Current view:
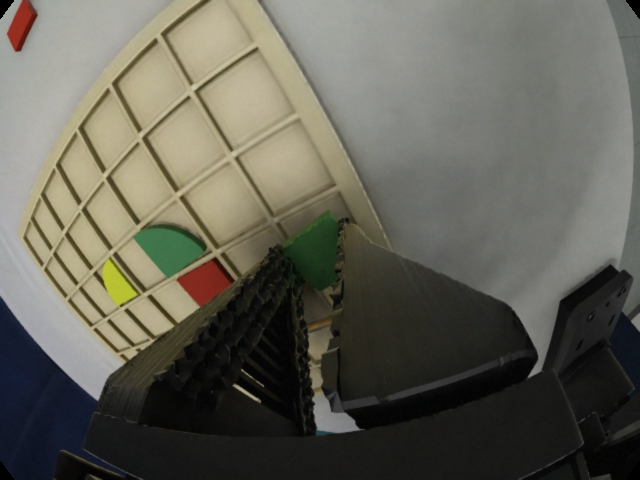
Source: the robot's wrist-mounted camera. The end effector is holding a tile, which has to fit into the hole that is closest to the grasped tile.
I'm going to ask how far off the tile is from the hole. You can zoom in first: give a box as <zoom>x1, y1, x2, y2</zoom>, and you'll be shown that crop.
<zoom>230, 150, 400, 320</zoom>
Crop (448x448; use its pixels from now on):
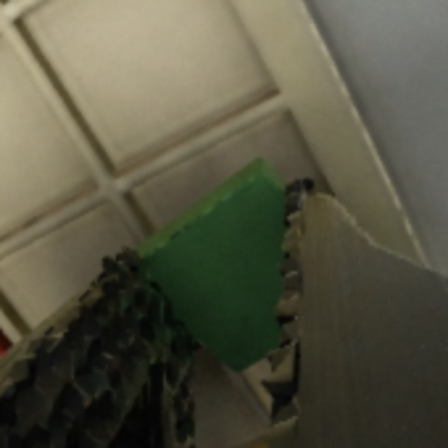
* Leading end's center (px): (247, 264)
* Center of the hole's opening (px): (247, 227)
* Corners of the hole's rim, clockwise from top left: (120, 193), (289, 107), (369, 260), (212, 329)
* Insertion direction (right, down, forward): [0.01, -0.48, 0.88]
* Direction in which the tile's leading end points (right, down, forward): [0.00, -0.56, 0.83]
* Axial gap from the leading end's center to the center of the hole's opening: 0.36 cm
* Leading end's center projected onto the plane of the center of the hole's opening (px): (247, 252)
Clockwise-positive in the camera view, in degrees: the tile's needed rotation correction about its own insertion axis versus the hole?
12°
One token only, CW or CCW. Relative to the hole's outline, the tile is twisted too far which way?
CCW
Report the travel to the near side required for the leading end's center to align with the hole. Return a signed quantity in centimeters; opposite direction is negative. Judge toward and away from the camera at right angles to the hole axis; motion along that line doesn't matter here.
+0.42
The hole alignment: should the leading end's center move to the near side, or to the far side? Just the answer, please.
Near side
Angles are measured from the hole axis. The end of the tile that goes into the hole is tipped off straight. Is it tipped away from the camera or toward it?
toward
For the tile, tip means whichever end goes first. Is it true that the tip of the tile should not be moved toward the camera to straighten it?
Yes
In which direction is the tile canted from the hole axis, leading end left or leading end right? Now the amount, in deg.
0°
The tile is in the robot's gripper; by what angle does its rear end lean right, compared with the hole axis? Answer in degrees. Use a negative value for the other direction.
0
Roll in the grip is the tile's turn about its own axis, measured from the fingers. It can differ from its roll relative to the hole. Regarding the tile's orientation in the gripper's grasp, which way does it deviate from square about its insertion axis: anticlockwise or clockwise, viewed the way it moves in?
Anticlockwise
